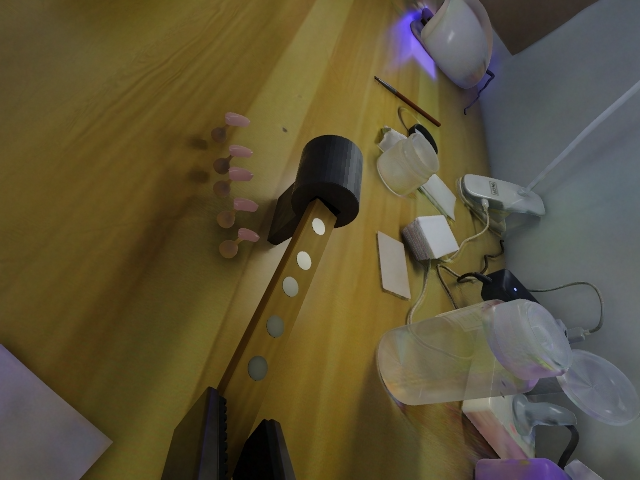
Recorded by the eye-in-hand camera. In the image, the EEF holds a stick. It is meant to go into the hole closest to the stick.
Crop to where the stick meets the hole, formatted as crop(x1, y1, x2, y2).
crop(220, 180, 380, 340)
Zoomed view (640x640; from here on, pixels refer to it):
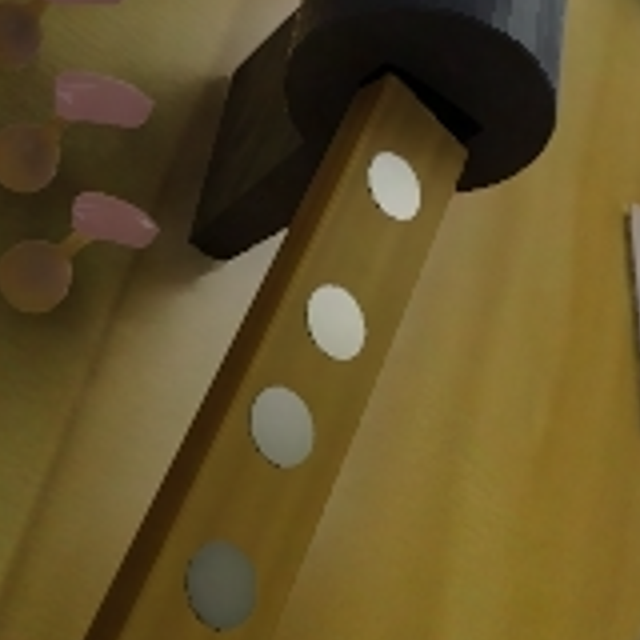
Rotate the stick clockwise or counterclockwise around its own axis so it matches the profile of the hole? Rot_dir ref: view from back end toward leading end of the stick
counterclockwise
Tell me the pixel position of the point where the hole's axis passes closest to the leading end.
(416, 120)
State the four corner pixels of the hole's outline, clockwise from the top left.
(347, 89), (389, 58), (488, 127), (445, 154)
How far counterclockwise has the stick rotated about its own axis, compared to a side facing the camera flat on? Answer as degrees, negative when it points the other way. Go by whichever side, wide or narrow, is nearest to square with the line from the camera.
-29
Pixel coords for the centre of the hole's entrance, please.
(418, 108)
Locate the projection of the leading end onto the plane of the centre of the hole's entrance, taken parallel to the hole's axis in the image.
(416, 108)
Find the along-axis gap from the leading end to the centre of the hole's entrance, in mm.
2.3 mm
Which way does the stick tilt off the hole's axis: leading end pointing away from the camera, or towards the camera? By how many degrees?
away, 4 deg
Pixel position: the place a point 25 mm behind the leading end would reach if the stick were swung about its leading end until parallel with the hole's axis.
(392, 256)
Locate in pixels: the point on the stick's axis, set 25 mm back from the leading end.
(359, 240)
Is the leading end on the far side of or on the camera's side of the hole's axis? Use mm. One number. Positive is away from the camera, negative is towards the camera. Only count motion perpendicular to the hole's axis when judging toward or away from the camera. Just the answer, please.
0.2
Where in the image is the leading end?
(414, 120)
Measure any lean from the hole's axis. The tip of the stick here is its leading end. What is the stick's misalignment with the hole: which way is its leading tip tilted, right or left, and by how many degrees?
Right, 11 degrees
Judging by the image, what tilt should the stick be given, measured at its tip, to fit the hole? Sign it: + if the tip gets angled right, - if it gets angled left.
-11°
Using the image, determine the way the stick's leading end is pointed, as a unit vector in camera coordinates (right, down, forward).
[0.30, -0.71, 0.64]
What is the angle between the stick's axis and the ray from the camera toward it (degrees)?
46 deg
